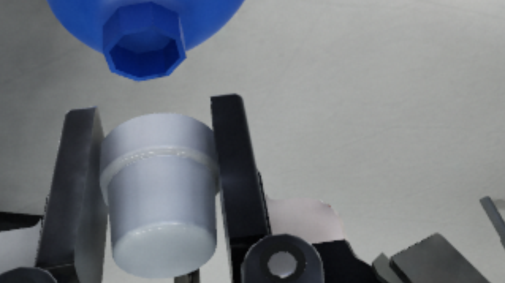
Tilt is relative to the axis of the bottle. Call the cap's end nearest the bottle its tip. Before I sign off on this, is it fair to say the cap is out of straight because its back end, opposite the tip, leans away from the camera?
No
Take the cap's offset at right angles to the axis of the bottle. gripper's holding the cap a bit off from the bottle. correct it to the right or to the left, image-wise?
to the left
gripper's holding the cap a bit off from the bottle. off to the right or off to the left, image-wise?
to the right
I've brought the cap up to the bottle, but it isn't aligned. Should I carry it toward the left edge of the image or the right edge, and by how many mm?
The left edge, 2.2 mm
